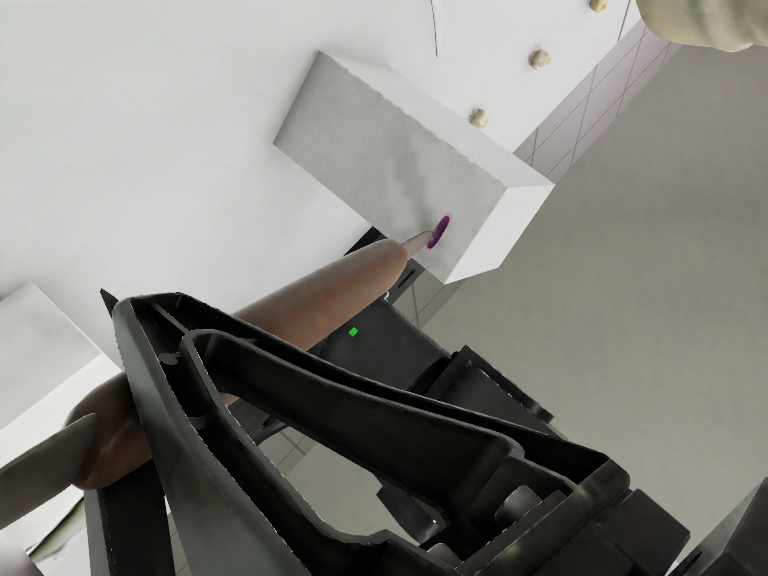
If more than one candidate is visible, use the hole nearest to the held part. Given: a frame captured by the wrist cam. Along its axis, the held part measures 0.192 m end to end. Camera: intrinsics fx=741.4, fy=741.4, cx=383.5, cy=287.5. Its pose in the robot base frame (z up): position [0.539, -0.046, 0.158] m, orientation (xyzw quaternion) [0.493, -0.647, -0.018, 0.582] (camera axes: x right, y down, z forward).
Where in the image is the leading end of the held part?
[432, 236]
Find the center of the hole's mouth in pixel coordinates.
[438, 232]
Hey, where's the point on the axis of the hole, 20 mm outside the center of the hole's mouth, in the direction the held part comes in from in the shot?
[411, 237]
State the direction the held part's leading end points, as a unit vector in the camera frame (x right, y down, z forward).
[0.35, -0.24, 0.90]
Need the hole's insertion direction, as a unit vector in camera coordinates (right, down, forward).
[0.49, -0.14, 0.86]
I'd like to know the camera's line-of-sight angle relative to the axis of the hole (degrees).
26
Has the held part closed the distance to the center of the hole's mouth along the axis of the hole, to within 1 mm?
yes
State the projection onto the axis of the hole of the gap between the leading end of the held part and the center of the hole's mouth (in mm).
0.1
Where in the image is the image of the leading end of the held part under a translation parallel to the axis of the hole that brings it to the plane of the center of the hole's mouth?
[432, 236]
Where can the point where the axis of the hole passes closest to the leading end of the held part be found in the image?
[438, 232]
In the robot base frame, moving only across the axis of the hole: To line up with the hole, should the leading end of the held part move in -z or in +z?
+z
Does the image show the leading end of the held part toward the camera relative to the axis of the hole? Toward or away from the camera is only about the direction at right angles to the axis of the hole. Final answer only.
no
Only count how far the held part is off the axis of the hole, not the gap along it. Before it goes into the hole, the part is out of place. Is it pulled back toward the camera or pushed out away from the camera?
Pushed out
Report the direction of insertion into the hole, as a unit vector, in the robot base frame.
[-0.50, -0.87, 0.00]
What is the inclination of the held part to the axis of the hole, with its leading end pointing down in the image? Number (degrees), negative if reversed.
-7
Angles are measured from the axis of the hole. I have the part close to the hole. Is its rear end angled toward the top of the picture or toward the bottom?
Bottom
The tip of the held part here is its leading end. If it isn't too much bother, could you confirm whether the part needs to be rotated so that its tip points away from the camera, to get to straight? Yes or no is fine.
No
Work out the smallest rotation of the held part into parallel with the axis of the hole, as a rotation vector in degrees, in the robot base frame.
[-9, 5, 0]
